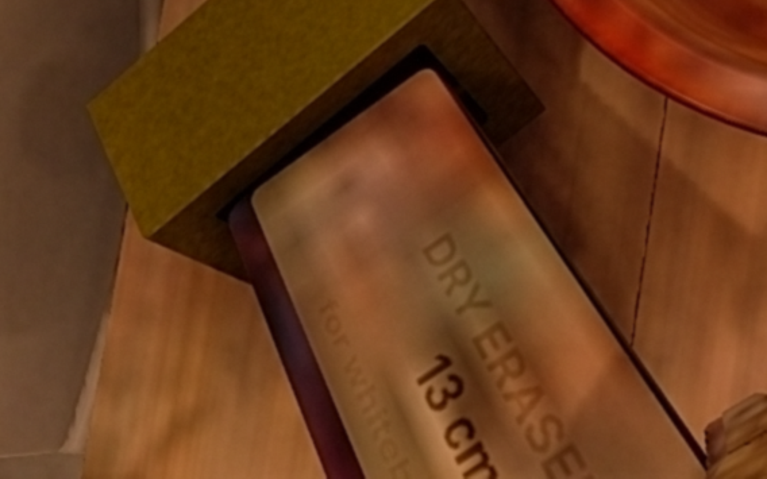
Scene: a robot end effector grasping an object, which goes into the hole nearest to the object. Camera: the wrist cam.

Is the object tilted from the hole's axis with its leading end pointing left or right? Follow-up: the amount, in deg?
Right, 3 degrees

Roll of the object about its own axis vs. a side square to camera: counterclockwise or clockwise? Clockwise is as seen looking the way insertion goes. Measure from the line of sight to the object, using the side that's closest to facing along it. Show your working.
Across its leading end, its midline runs from x=270, y=242 to x=460, y=107
Square to the camera, that would run from x=259, y=231 to x=467, y=120
So it's rolled about 11° counterclockwise
Answer: Counterclockwise

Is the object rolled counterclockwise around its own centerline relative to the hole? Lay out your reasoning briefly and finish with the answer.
Across its leading end, its midline runs from x=270, y=242 to x=460, y=107
Matched to the hole, that would run from x=274, y=246 to x=457, y=103
So it's rolled about 4° clockwise
Answer: No

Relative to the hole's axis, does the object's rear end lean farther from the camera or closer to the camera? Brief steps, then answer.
If it were straight, the object would be seen about 56° from end-on
It's seen about 49° from end-on
Its rear end leans 56 - 49 = 7° closer to the camera, so its leading end points farther from the camera
Answer: Closer

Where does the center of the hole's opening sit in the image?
x=359, y=164

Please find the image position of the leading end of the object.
x=364, y=176

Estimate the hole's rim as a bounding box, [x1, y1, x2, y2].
[211, 42, 491, 264]

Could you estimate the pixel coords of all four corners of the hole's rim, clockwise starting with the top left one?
x=211, y=215, x=422, y=42, x=491, y=118, x=307, y=264

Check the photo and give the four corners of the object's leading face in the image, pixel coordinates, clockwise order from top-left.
x=224, y=207, x=426, y=61, x=490, y=147, x=310, y=273

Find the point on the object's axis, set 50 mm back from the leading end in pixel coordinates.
x=458, y=352

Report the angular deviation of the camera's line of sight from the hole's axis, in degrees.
55 degrees

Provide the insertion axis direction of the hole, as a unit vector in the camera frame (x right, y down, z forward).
[-0.46, -0.72, 0.51]

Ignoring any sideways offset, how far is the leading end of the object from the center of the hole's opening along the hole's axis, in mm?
3.7 mm

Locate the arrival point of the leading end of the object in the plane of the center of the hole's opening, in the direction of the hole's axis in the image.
x=356, y=164

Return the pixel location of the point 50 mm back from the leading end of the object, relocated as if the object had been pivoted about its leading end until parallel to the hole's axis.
x=476, y=359
